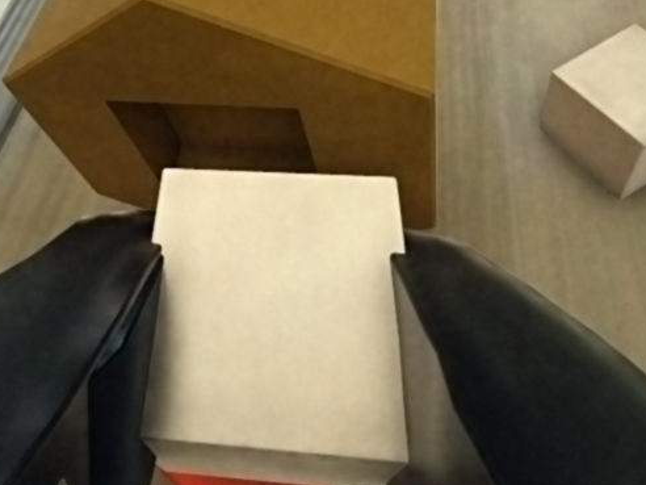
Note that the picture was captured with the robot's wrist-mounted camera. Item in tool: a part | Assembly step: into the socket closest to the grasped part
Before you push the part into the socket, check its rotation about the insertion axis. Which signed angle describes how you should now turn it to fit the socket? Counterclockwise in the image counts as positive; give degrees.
+11°
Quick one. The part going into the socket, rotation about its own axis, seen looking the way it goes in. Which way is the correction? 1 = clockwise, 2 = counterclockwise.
2
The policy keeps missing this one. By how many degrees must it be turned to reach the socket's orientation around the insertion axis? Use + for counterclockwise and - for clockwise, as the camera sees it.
11°
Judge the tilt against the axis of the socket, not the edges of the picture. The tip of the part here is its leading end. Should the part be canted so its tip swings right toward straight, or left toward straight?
Right
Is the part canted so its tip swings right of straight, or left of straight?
Left
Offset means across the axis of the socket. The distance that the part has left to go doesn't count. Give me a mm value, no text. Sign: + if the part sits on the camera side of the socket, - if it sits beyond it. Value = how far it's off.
11.7
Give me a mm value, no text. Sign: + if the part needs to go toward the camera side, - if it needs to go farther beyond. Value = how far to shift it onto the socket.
-11.7
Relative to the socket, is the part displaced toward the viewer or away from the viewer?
Toward the viewer
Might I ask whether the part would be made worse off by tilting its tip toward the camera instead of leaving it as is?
No
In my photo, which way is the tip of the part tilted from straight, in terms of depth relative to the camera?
Away from the camera
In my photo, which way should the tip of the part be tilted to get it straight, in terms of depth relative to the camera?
Toward the camera
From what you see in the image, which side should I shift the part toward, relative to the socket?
The left
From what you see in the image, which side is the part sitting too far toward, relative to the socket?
The right
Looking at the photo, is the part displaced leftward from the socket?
No
